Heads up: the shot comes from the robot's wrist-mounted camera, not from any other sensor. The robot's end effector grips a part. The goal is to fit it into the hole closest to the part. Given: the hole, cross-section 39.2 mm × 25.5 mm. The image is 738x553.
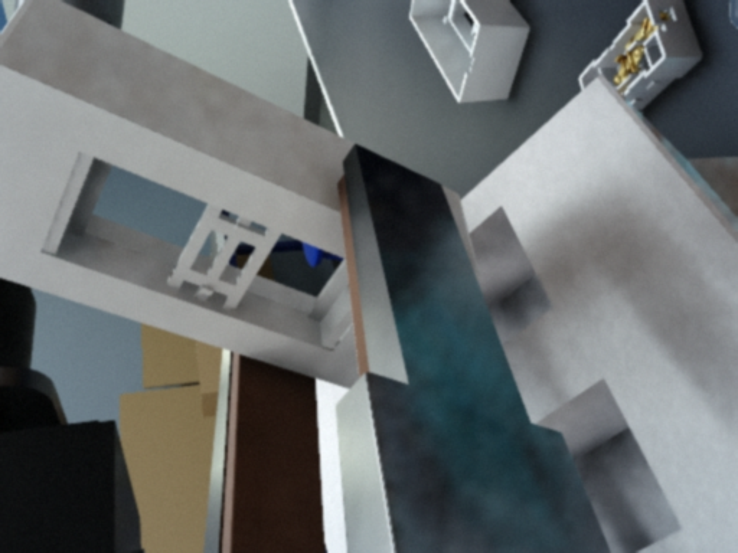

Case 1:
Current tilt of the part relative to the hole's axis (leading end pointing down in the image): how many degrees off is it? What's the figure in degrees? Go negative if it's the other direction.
+1

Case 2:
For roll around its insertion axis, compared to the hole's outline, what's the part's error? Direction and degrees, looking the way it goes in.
Counterclockwise 3°

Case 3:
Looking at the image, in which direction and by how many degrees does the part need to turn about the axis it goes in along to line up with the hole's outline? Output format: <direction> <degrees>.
clockwise 3

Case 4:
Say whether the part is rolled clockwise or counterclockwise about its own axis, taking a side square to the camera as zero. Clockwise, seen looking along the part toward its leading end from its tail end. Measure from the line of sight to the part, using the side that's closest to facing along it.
Clockwise

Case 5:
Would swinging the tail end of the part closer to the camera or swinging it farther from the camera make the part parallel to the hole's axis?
Closer

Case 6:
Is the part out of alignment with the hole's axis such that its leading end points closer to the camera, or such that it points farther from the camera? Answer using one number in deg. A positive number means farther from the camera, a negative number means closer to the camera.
-19

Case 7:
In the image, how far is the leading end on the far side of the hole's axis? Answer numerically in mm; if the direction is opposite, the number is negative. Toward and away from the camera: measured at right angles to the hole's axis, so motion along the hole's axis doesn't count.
-2

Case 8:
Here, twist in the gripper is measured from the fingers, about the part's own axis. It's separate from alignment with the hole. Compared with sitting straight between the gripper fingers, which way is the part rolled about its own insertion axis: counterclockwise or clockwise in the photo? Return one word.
counterclockwise

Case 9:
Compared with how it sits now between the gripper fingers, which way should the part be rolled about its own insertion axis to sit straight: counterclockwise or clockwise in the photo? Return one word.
clockwise
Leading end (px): (418, 299)
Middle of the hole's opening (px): (455, 310)
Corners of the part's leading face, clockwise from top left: (462, 195), (490, 270), (376, 402), (364, 321)
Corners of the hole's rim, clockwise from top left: (373, 316), (501, 205), (558, 302), (410, 413)
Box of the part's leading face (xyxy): [364, 195, 490, 402]
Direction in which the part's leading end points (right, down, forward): [0.85, 0.34, 0.40]
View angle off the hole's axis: 40 degrees

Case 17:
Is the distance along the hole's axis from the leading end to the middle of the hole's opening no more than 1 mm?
No
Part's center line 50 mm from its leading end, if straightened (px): (191, 214)
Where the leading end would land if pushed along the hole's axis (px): (461, 315)
